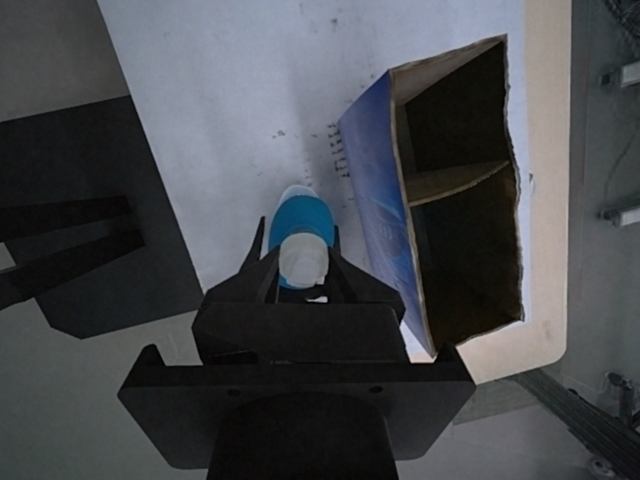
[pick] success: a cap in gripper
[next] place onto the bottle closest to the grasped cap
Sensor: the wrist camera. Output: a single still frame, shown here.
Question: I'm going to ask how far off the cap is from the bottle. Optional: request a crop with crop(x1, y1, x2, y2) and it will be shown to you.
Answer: crop(260, 220, 360, 320)
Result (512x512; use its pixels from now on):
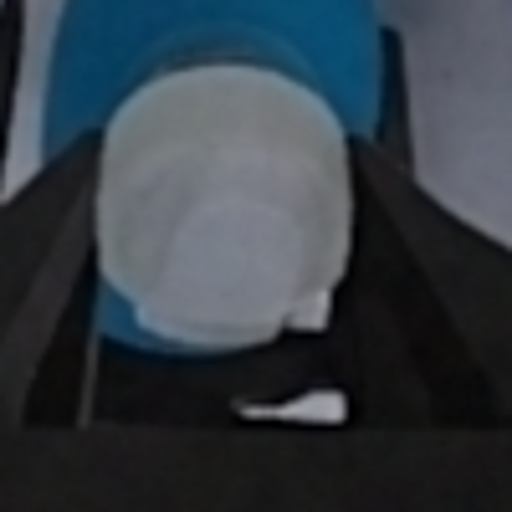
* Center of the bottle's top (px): [222, 149]
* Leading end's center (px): [225, 161]
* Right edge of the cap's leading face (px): [346, 149]
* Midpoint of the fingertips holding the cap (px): [224, 172]
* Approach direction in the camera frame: [-0.11, -0.23, 0.97]
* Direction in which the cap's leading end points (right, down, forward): [-0.04, -0.64, 0.77]
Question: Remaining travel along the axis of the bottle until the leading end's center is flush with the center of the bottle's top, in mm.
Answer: Unclear at this size: about 0 to 18 mm. A closer look would settle it.
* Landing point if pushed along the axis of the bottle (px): [222, 146]
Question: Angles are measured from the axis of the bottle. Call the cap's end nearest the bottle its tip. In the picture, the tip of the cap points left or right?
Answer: right
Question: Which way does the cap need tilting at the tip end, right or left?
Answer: Left
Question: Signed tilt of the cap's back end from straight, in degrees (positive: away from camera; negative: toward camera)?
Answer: +26°
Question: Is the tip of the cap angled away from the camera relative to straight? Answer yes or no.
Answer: no
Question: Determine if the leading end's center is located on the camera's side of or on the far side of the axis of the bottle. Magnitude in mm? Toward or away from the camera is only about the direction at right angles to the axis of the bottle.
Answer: 0.4 mm to the camera's side
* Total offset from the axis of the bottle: 0.4 mm
